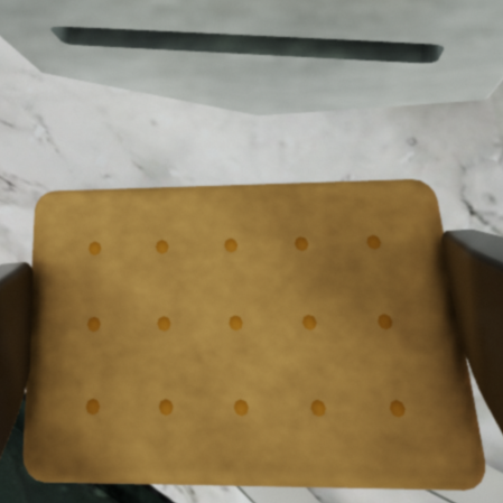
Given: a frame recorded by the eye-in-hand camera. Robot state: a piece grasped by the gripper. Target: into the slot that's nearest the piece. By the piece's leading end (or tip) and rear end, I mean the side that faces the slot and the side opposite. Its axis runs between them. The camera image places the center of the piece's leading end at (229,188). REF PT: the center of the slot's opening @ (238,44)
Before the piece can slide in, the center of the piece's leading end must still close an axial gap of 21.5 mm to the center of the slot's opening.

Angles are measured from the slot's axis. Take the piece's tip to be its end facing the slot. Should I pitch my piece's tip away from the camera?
No.

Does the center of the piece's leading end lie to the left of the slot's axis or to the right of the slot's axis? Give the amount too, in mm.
0.5 mm right

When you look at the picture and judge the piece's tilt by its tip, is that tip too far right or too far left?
The tip is too far left.

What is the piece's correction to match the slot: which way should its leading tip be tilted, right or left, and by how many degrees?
Right, 6.8 degrees

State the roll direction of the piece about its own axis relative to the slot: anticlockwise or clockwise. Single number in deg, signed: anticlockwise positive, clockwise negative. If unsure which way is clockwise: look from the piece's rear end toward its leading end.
-1.7

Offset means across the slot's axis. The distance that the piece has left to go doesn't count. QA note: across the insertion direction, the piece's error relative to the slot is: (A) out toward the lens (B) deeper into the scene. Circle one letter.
B

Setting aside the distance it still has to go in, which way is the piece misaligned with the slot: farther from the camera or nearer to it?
Farther

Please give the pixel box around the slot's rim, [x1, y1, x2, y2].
[46, 25, 446, 64]

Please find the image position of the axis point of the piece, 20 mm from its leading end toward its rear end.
(234,335)

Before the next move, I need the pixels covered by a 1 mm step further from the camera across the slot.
2.1

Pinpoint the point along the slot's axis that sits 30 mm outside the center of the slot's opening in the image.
(220,246)

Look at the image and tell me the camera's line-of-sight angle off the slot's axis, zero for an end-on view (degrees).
71.6

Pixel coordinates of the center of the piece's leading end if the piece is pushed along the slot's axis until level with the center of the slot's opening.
(240,49)

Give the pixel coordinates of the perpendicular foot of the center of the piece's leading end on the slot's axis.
(226,185)

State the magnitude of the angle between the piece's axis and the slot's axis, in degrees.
8.2

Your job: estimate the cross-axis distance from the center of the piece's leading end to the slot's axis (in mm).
2.5
